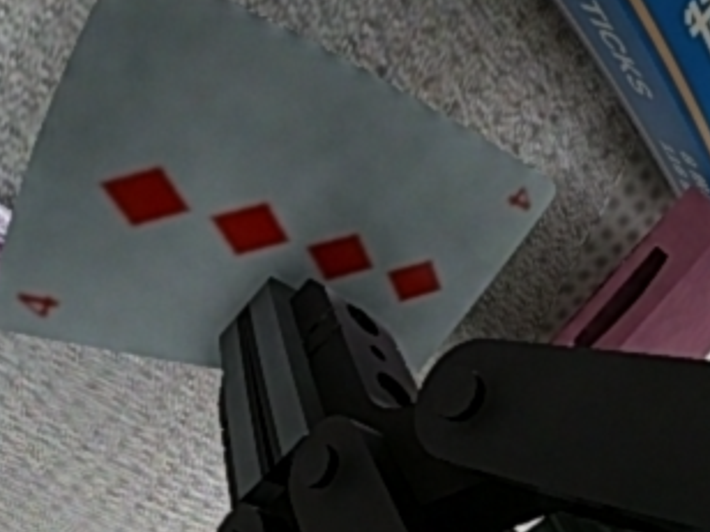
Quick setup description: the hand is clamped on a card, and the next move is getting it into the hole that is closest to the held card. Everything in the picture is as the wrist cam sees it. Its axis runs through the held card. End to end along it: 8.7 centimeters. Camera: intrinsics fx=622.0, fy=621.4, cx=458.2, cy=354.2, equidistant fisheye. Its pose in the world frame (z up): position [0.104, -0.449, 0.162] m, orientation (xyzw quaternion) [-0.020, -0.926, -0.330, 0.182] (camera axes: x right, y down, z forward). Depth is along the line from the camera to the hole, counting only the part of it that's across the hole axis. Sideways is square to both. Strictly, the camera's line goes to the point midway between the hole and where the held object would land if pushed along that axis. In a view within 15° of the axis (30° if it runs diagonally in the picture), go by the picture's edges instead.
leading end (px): x=476, y=298
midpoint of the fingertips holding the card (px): x=297, y=351
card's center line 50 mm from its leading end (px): x=263, y=228
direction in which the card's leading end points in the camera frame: [0.66, 0.15, 0.73]
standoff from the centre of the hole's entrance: 38 mm
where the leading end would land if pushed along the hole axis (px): x=556, y=335

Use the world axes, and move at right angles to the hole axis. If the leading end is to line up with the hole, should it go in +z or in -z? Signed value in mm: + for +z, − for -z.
7

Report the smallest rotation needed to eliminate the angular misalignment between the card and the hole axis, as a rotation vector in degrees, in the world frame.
[-1, -4, -6]

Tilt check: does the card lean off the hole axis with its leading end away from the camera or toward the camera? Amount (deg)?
toward, 5.7 deg

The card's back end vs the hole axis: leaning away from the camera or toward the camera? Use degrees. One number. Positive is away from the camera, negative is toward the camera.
5.7

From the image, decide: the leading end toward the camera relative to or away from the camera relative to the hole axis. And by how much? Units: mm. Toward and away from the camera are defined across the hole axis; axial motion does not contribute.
away, 8 mm

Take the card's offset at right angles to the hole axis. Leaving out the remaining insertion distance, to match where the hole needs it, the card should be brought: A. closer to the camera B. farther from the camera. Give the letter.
A

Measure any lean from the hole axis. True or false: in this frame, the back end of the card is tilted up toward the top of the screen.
False

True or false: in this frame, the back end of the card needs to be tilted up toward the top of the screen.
True

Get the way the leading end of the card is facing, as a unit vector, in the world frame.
[-0.83, 0.52, -0.20]
